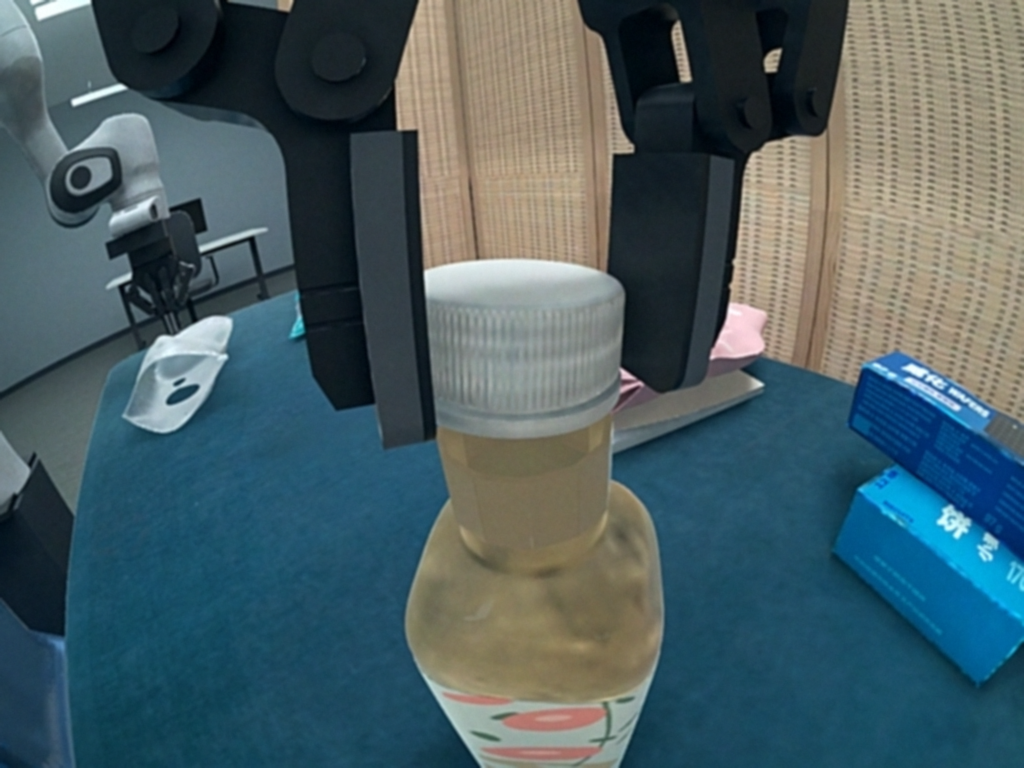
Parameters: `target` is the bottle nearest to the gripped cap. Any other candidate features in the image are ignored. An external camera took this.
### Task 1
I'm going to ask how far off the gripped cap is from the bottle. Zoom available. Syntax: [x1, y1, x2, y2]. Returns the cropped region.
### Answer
[330, 190, 650, 510]
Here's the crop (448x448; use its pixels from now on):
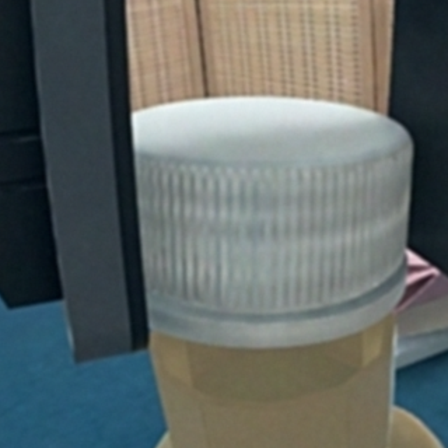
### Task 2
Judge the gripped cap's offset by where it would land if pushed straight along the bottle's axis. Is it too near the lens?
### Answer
No
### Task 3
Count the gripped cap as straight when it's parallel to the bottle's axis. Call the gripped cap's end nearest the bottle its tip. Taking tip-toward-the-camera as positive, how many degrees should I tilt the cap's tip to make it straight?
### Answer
-2 degrees
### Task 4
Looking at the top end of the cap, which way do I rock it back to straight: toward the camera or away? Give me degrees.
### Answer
Toward the camera, 2°
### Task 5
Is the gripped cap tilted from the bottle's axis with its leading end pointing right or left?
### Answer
left
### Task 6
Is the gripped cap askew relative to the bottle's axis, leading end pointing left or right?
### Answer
left
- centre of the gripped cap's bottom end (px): (256, 267)
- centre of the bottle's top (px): (271, 328)
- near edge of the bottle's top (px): (280, 411)
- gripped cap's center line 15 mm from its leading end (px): (257, 152)
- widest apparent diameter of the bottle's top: 248 px
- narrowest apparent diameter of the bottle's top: 140 px
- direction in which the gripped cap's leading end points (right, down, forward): [0.00, 0.90, 0.44]
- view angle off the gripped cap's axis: 64 degrees
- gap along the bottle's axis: 7.5 mm
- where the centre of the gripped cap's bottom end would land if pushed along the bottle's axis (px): (261, 317)
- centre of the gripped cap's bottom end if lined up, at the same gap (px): (266, 278)
